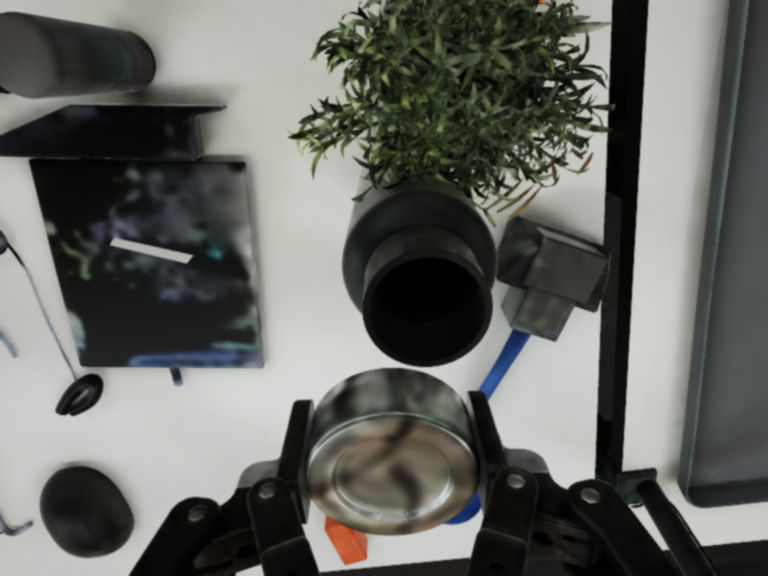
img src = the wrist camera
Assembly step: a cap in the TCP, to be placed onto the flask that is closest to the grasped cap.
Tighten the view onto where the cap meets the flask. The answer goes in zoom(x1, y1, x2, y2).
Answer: zoom(190, 140, 600, 550)
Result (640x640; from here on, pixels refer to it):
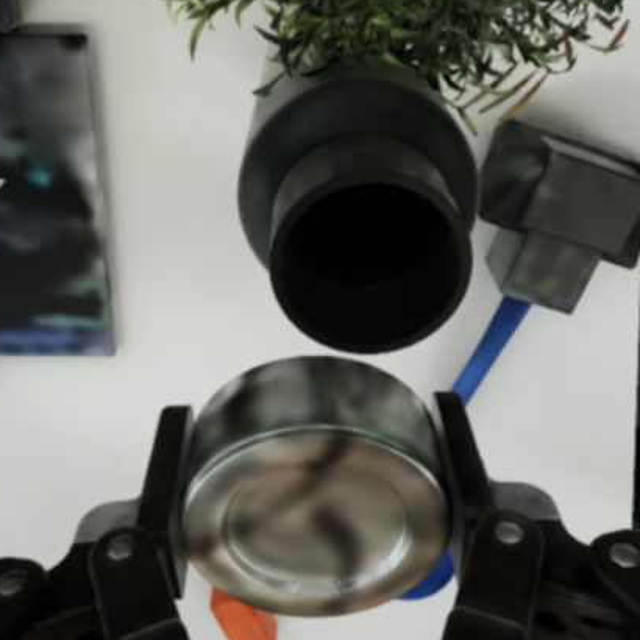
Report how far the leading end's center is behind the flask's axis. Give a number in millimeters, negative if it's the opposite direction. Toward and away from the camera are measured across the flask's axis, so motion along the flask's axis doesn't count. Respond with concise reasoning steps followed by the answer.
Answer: Leading end at (314, 452), flask at (371, 267)
Gap along the axis ≈ 23.8 mm
Pushed straight on, it lands at (312, 392)
Its miss has a component of 118.7 px away from the viewer
Scale that way ≈ 3.47 px/mm
Offset = 118.7 / 3.47 = 34.2 mm
=> 34.2
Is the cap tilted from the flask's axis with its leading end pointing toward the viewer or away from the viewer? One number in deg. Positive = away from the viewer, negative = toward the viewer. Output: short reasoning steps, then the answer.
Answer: If it were straight, the cap would be seen about 39° from end-on
It's seen about 45° from end-on
Its rear end leans 45 - 39 = 6° away from the viewer, so its leading end points toward the viewer
=> -6
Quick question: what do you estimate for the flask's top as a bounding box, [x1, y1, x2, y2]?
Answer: [269, 171, 473, 354]
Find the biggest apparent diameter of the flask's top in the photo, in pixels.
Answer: 207 px
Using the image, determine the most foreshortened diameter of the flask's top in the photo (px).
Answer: 183 px
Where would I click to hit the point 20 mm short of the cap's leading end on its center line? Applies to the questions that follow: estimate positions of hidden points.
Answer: (316, 522)
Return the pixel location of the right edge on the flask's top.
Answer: (474, 258)
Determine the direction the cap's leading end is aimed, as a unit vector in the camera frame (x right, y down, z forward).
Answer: [-0.01, -0.48, 0.88]
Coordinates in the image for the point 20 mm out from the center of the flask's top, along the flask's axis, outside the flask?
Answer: (378, 308)
